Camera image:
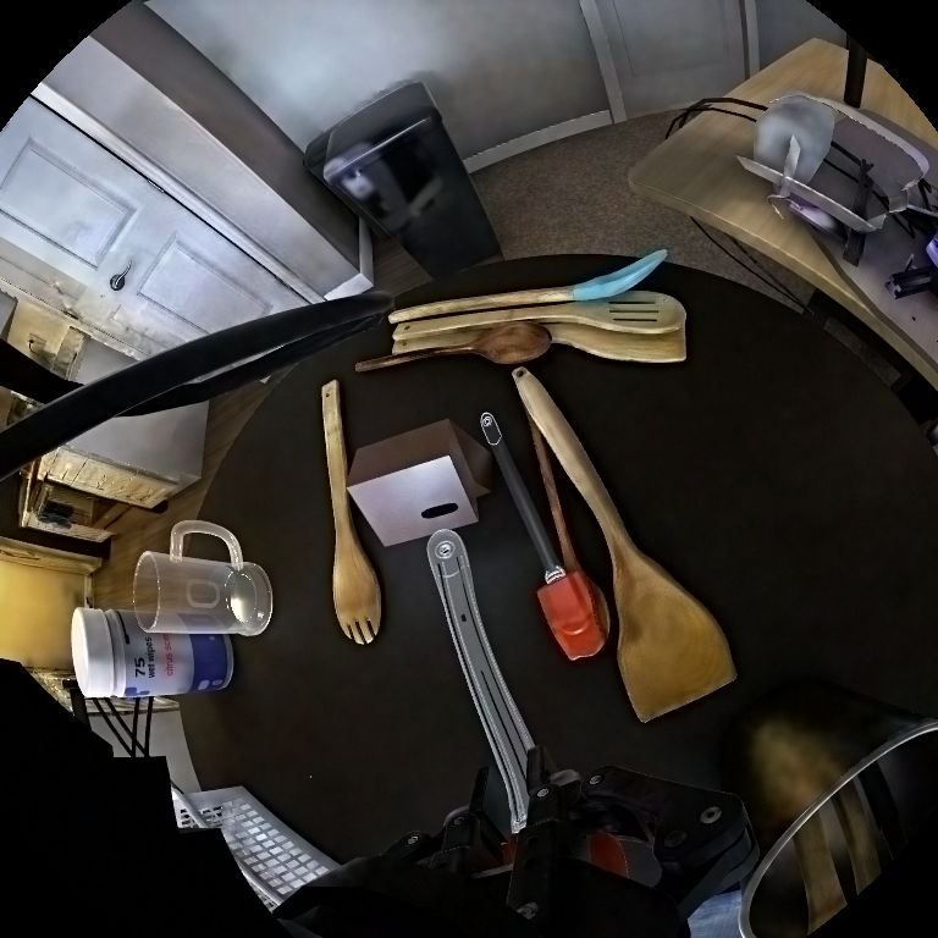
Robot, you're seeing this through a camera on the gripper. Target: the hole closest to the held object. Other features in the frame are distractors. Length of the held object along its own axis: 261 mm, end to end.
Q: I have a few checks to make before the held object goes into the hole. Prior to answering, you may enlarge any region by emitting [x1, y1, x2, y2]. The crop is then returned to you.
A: [360, 440, 540, 620]
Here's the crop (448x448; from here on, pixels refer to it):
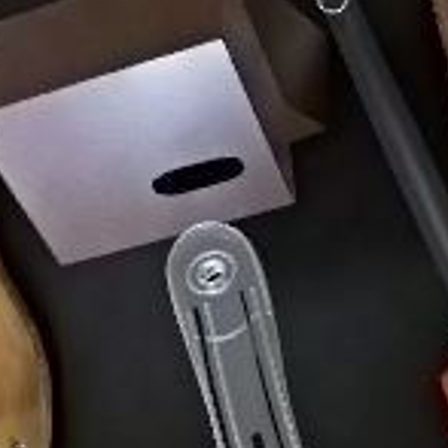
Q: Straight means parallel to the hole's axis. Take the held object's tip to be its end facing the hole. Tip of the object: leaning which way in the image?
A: Left
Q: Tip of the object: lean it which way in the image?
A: Right
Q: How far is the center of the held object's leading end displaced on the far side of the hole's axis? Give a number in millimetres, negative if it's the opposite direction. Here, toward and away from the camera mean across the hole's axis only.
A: -0.2
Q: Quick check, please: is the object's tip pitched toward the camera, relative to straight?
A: Yes
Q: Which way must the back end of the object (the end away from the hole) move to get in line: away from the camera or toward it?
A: Toward it
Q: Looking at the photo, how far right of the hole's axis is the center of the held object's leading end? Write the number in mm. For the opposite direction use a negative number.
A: 0.3
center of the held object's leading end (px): (198, 228)
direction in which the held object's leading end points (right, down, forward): [-0.27, -0.64, 0.71]
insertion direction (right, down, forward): [-0.06, -0.57, 0.82]
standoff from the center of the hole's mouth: 20.2 mm
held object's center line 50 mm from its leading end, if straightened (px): (199, 387)
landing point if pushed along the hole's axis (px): (198, 175)
